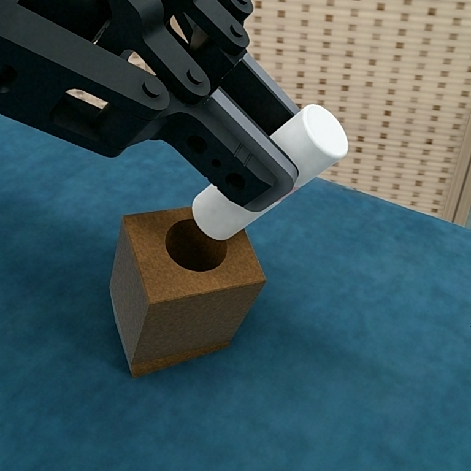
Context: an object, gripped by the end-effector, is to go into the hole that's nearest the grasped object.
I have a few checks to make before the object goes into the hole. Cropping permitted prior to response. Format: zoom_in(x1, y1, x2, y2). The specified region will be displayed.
zoom_in(70, 60, 340, 330)
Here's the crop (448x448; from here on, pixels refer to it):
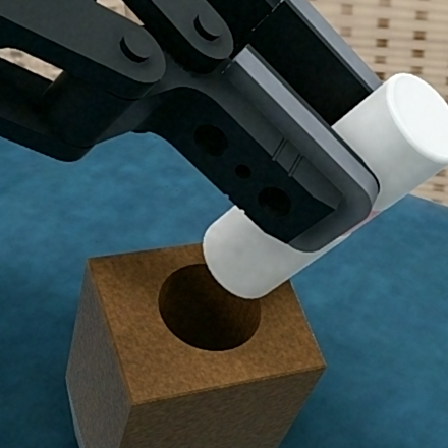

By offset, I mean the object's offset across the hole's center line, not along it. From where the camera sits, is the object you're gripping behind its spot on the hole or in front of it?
Behind

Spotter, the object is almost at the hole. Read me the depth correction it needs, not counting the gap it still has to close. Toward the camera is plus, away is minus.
+11.4 mm
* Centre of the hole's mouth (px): (210, 306)

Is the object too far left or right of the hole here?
right

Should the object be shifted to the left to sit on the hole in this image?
Yes
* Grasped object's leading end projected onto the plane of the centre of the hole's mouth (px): (232, 271)
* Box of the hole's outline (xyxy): [158, 263, 261, 351]
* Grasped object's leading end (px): (237, 260)
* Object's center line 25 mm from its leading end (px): (307, 207)
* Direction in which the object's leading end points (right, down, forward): [-0.62, 0.43, 0.66]
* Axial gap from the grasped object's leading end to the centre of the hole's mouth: 4.3 mm
